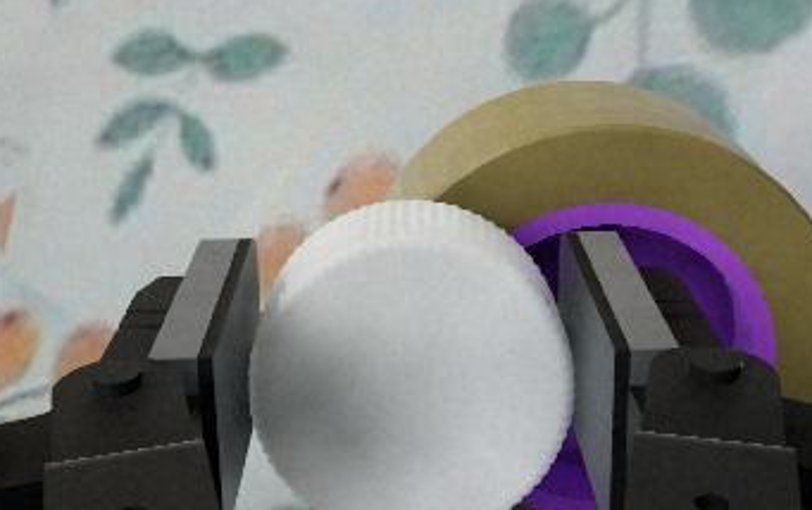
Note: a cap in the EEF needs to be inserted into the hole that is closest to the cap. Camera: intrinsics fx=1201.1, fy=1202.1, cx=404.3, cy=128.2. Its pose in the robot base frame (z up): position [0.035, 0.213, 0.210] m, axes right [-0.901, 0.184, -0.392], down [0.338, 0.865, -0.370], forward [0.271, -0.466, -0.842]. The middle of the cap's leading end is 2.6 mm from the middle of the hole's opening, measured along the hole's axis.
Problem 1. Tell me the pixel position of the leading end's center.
(410, 344)

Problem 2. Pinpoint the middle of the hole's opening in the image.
(604, 367)

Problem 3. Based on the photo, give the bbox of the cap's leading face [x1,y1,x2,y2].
[260, 199, 559, 482]

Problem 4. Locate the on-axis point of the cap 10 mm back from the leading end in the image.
(410, 373)

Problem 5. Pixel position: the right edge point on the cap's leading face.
(558, 315)

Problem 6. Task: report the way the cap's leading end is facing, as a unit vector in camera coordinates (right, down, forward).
[-0.01, -0.19, 0.98]

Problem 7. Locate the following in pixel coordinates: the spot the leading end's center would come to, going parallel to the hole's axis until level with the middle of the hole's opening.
(409, 336)

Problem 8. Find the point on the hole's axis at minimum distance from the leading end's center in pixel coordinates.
(607, 375)

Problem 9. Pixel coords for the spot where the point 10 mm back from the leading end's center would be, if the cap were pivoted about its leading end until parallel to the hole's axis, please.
(410, 377)

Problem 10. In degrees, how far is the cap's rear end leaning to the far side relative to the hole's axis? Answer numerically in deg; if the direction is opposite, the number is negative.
-2.7

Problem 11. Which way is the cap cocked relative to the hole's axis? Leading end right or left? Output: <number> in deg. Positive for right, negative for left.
-1.0

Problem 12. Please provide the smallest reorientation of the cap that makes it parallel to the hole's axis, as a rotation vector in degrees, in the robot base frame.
[-2, 1, -1]

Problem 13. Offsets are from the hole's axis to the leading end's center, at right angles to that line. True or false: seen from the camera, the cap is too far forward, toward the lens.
True

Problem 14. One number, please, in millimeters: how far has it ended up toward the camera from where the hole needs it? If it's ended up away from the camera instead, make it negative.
+9.8 mm

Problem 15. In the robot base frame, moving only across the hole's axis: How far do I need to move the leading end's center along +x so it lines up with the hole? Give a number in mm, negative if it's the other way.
-22.5
